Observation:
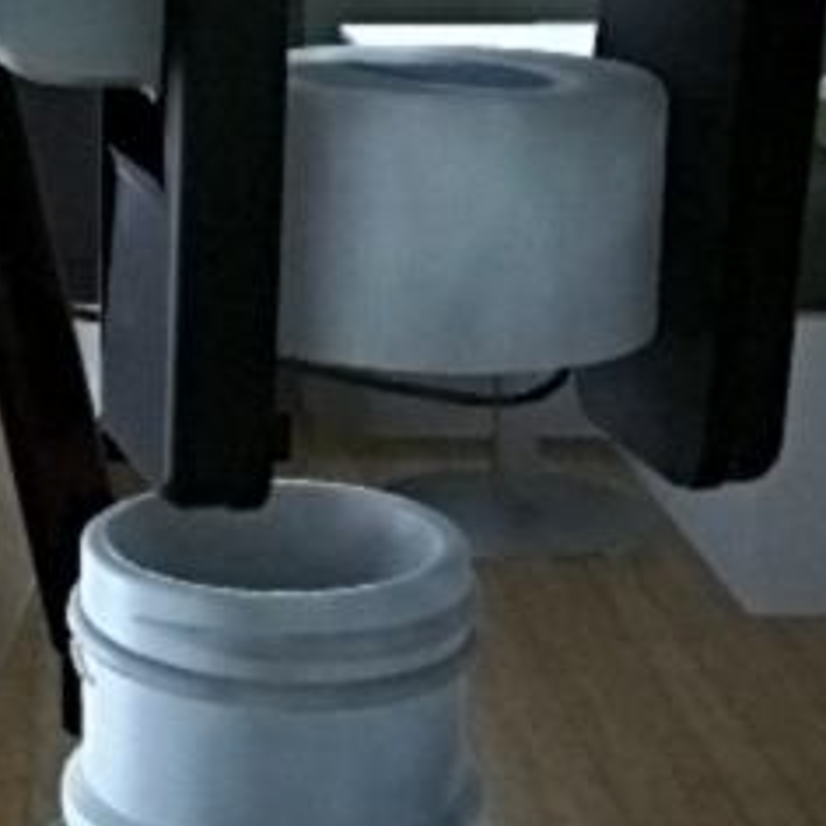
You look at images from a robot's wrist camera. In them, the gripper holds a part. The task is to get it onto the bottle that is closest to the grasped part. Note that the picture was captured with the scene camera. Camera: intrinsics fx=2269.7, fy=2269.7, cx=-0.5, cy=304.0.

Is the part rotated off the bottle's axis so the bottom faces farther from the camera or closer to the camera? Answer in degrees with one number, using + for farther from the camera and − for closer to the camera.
1
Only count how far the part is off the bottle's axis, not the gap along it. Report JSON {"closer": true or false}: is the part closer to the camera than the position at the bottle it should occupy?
{"closer": false}
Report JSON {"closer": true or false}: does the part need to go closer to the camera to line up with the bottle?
{"closer": true}
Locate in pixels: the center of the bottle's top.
(273, 532)
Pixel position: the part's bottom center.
(427, 316)
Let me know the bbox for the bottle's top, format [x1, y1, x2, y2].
[83, 475, 470, 599]
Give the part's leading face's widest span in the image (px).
448 px
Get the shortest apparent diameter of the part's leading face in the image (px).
104 px
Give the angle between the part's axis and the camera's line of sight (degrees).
76°
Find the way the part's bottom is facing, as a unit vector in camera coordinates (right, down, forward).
[0.00, 0.97, 0.23]
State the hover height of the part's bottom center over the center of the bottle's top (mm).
13.2 mm
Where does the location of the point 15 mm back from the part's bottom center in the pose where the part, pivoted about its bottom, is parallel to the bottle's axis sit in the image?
(434, 98)
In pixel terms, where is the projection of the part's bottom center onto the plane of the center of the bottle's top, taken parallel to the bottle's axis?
(421, 501)
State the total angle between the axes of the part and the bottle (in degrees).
1°
